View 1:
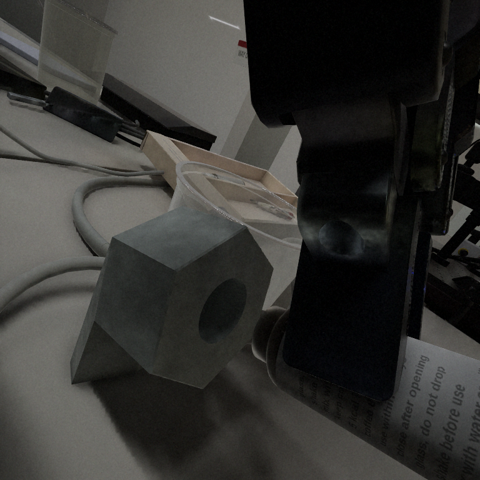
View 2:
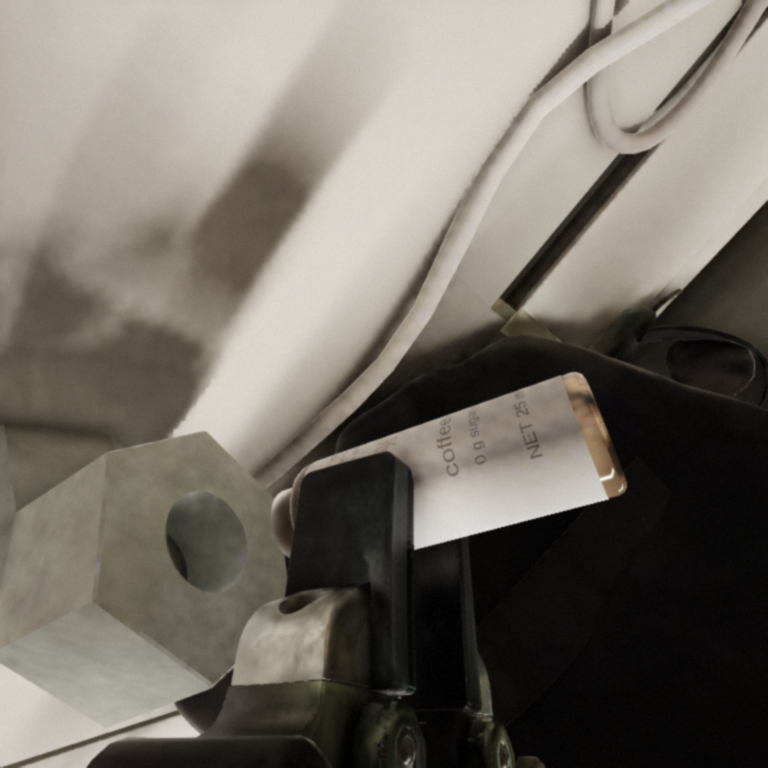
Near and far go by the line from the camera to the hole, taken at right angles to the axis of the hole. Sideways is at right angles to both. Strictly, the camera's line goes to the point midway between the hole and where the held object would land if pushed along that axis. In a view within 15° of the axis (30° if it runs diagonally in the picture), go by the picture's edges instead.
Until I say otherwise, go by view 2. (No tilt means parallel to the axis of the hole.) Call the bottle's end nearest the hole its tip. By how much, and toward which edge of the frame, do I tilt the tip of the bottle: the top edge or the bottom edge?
8° toward the bottom edge

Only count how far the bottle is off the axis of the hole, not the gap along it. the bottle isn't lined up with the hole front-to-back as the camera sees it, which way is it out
back, away from the camera

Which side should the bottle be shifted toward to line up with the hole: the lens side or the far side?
the lens side

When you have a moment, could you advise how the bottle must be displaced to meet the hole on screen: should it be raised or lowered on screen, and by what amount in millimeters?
Raised, 5.6 mm

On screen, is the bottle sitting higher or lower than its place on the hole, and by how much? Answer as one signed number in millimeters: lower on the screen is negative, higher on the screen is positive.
-5.6 mm

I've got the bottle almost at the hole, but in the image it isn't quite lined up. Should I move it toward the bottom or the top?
top
